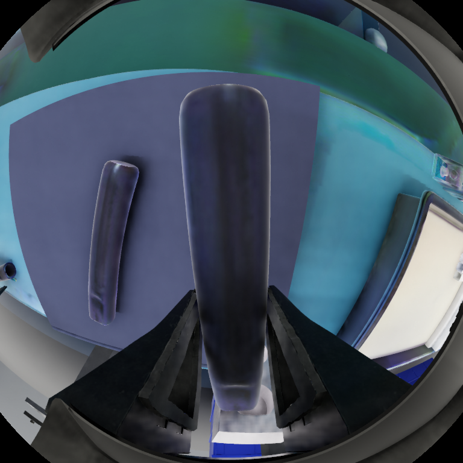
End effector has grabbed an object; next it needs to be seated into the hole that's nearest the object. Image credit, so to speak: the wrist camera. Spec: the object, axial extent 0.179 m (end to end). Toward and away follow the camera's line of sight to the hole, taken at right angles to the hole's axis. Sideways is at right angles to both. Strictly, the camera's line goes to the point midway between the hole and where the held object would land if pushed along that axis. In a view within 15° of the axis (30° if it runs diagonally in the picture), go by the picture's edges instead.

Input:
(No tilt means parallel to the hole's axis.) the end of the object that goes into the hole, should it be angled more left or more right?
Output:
left
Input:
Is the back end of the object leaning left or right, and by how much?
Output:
Left, 12°
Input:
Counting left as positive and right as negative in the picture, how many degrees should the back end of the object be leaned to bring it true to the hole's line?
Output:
-12°
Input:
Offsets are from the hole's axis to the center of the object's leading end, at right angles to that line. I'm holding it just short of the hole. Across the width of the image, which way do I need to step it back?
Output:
To the right.
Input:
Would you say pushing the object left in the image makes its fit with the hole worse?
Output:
Yes
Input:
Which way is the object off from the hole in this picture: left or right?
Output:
left
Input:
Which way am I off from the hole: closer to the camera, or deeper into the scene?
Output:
Closer to the camera.
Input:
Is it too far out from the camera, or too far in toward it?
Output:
Too far in toward the camera, 8.0 mm.
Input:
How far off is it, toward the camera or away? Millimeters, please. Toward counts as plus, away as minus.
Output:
+8.0 mm
